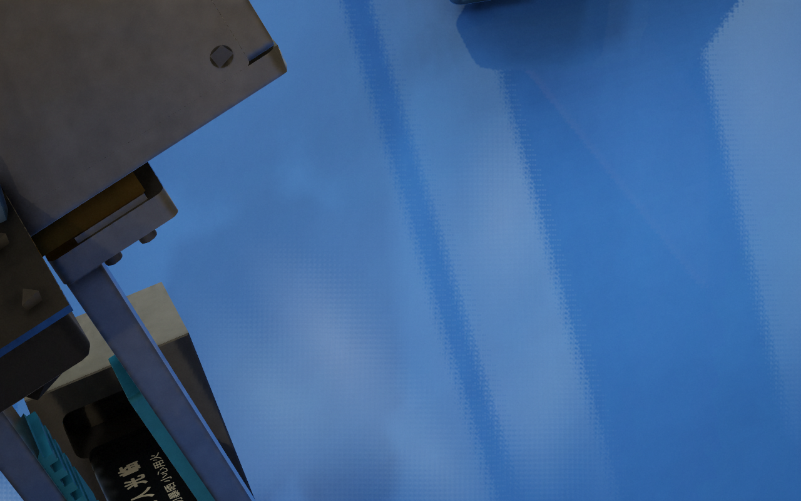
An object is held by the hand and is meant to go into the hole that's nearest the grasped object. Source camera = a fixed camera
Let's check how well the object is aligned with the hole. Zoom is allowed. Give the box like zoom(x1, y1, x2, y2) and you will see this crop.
zoom(0, 261, 240, 501)
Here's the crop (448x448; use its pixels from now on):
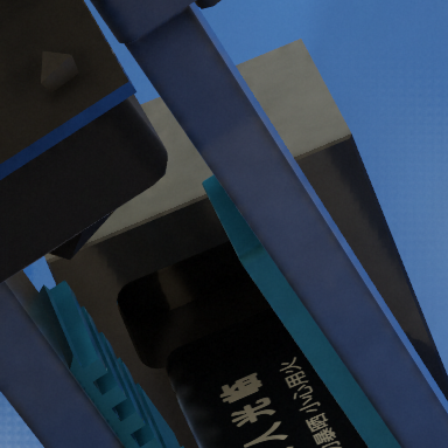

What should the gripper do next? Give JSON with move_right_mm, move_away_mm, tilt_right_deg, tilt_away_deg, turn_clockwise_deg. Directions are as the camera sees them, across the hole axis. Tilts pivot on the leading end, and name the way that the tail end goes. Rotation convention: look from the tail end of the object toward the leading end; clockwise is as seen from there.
{"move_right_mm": -1.8, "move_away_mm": -7.2, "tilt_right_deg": -2, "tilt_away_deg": -12, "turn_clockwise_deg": 0}

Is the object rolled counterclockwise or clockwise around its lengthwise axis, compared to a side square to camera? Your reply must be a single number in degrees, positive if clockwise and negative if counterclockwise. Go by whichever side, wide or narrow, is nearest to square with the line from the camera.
3.8

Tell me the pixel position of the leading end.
[248, 353]

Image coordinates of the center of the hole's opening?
[209, 298]

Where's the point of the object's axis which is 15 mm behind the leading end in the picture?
[280, 418]

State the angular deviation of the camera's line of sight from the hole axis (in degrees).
21.9 degrees

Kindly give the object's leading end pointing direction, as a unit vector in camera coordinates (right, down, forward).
[-0.33, -0.45, 0.83]

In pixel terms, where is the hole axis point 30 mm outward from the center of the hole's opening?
[247, 388]

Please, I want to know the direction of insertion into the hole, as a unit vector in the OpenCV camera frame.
[-0.23, -0.29, 0.93]

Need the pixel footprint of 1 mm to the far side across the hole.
7.7

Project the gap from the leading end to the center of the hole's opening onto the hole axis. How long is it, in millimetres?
3.1 mm

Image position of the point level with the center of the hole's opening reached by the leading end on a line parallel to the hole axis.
[244, 344]
